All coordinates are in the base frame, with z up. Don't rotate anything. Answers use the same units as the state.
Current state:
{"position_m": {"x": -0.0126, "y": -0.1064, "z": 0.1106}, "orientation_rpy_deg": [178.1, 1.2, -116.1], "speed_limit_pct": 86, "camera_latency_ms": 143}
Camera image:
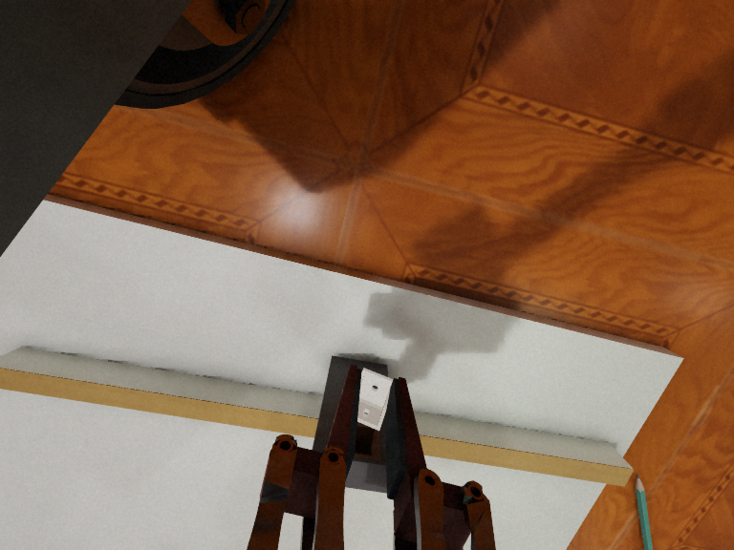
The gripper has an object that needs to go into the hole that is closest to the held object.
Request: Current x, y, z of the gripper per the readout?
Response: {"x": -0.0126, "y": -0.1064, "z": 0.1106}

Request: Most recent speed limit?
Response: 86%
